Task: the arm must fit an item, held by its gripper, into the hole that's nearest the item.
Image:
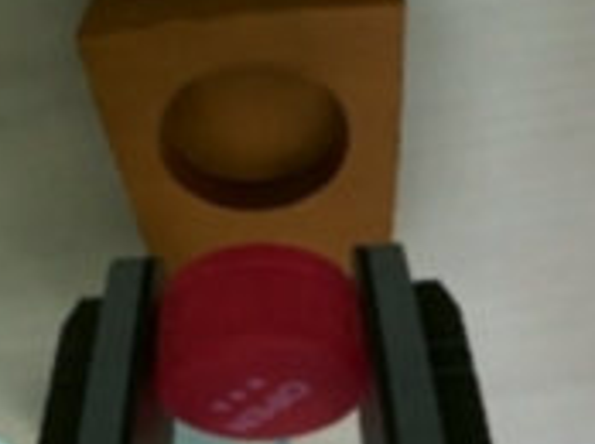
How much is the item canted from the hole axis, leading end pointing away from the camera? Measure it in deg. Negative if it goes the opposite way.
1
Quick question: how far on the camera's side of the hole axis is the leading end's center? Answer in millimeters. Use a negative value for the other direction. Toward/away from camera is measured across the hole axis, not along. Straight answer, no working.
-2.7
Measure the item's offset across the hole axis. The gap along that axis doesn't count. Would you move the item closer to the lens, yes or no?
Yes
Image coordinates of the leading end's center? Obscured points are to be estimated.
(259,309)
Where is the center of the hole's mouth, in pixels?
(253,143)
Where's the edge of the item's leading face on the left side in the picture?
(161,311)
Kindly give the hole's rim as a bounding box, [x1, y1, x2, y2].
[157, 61, 349, 211]
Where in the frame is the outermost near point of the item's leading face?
(258,242)
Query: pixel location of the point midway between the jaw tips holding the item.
(260,323)
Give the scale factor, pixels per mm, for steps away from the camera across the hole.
4.3
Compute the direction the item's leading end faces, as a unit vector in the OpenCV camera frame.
[0.00, -0.74, 0.67]
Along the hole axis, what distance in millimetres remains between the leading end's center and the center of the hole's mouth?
34.8 mm
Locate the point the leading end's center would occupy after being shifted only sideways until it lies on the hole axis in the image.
(257,298)
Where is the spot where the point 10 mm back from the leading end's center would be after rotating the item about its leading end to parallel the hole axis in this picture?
(261,369)
